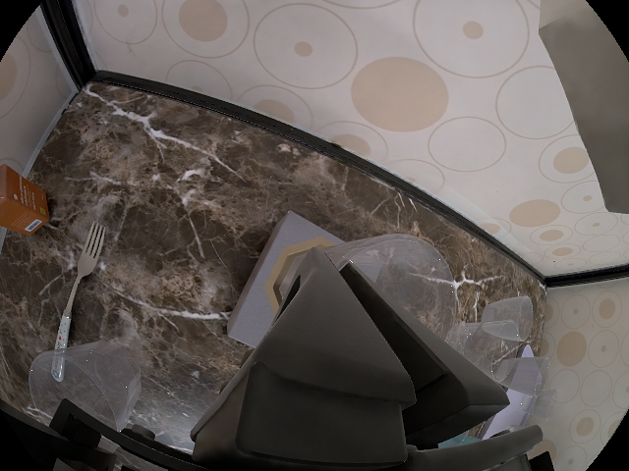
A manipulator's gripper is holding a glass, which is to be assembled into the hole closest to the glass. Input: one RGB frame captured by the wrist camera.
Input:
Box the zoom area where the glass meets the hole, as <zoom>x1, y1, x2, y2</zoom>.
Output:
<zoom>220, 230, 380, 390</zoom>
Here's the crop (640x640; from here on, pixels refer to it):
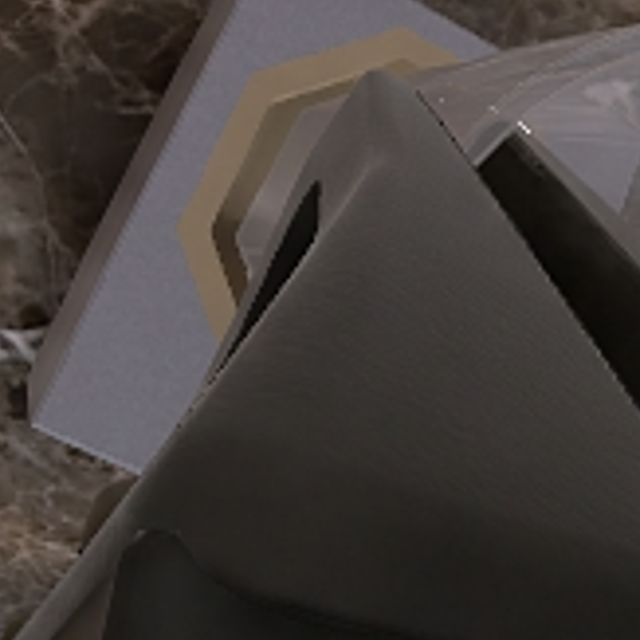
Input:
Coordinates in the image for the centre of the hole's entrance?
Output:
(394, 240)
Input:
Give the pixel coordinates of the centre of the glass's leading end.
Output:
(409, 243)
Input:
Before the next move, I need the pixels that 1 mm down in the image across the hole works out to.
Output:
5.0
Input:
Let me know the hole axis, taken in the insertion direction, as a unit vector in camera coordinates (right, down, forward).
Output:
[-0.35, 0.19, 0.92]
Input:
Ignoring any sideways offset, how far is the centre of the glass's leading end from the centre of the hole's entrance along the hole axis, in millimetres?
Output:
8.8 mm
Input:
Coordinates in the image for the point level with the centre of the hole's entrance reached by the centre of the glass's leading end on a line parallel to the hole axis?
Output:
(392, 242)
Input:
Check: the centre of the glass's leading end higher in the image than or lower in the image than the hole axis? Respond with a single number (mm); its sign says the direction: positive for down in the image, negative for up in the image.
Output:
0.5
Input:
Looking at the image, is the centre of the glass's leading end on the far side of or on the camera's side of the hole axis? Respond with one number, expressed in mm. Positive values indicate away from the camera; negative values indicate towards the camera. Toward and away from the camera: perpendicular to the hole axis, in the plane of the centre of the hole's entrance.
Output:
-0.4
